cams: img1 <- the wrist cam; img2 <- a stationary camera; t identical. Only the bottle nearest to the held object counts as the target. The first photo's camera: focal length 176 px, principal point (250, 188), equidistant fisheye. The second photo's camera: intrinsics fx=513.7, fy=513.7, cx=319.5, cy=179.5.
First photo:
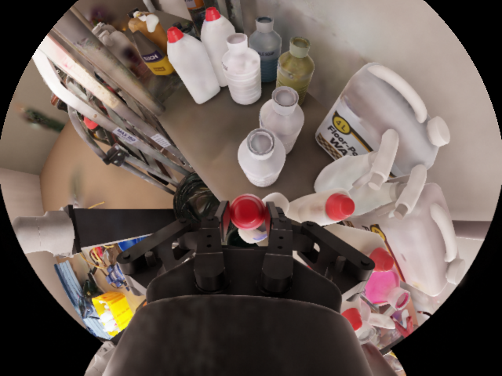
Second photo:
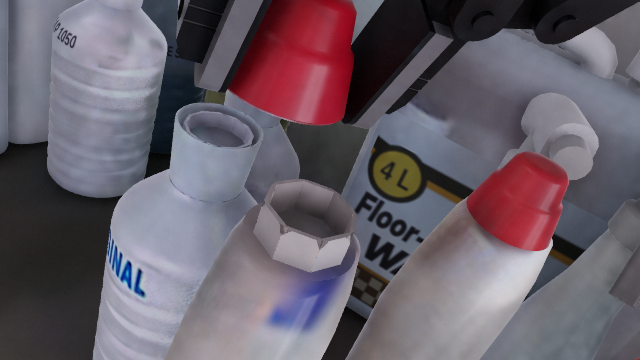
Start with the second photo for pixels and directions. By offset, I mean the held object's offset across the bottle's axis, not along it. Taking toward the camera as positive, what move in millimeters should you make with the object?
4.7 mm
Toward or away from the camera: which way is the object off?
Away from the camera
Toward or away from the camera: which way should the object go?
Toward the camera
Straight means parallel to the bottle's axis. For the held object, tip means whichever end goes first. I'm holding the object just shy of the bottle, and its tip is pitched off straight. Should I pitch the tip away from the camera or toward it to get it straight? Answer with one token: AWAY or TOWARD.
AWAY
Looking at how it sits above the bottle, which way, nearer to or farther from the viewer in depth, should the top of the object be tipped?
Toward the viewer
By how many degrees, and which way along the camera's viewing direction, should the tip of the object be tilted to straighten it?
4° away from the camera
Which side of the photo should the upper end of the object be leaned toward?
The left.
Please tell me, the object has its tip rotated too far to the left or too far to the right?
Too far to the left.
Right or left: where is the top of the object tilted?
right
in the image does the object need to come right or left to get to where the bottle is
right
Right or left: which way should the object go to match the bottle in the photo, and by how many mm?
Right, 18.3 mm
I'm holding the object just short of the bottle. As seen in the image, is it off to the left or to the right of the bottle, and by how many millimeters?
To the left, 18.3 mm
